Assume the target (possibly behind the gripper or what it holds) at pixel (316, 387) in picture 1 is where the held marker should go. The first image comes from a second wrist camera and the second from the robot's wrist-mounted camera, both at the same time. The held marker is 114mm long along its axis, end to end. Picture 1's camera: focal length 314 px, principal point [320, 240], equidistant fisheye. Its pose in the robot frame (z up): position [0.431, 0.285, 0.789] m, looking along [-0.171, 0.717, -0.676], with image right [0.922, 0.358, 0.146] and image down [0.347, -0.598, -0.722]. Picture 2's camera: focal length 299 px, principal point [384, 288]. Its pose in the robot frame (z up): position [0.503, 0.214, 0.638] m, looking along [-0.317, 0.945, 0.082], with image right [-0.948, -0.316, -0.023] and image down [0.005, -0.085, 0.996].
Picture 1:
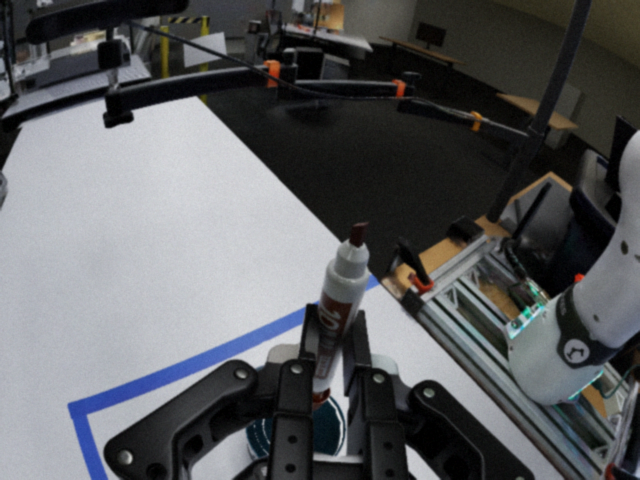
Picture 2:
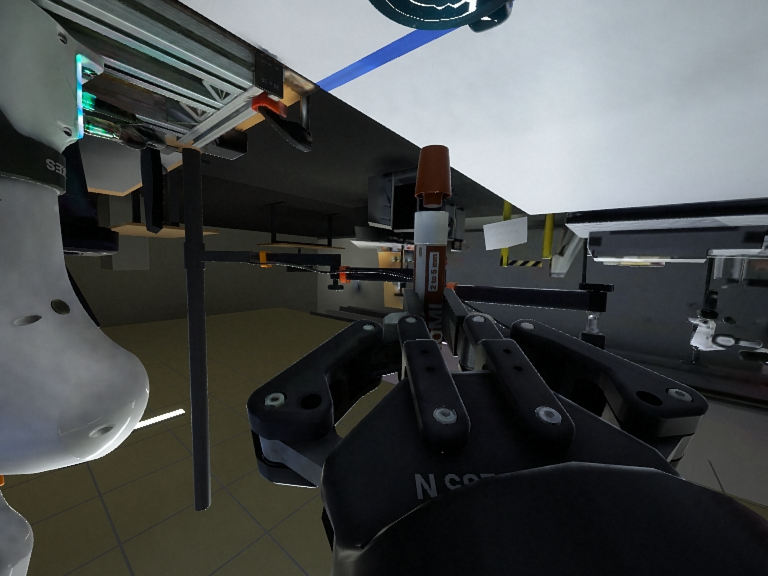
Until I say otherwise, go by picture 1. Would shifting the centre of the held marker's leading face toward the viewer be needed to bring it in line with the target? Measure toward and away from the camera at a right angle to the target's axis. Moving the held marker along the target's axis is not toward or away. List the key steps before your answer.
Picture 1: leading end at [317, 379], target at [316, 387]
Picture 2: leading end at [431, 212], target at [432, 206]
Let g be the gap along the axis, d the offset away from picture 1's camera, and s the offset to the right in picture 1
s ≈ -1.8 mm
In picture 1 it looks 5.0 mm out along the axis: 0.36 g + 0.93 d + 0.01 s = 5.0
In picture 2 it looks 3.2 mm out along the axis: 0.98 g + 0.17 d - 0.08 s = 3.2
Solving: g = 2.3 mm, d = 4.5 mm
Final answer: Yes
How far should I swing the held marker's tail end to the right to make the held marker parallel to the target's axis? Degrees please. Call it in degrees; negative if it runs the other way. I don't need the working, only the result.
+2
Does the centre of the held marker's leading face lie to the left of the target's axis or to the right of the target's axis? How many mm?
1.8 mm left
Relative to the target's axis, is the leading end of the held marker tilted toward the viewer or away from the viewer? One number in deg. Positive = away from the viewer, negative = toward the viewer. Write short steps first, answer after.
Leading end at [317, 379]
50 mm back along its center line: [331, 332]
If it were straight, that would be at [332, 340]
The difference has a component of 8.0 px away from the viewer
At about 1.79 px/mm, that's 8.0 / 1.79 = 4.5 mm
Its tail end leans asin(4.5 / 50) = 5° that way, so its leading end points toward the viewer
Final answer: -5
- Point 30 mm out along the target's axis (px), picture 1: [325, 368]
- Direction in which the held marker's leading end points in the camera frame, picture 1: [-0.14, 0.79, 0.60]
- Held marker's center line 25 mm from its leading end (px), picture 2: [429, 259]
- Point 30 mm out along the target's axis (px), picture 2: [430, 264]
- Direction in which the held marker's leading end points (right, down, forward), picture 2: [0.01, -0.98, -0.18]
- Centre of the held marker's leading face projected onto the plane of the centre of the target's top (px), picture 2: [431, 207]
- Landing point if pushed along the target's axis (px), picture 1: [316, 380]
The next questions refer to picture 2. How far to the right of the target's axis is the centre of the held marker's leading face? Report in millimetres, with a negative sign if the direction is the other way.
-0.3
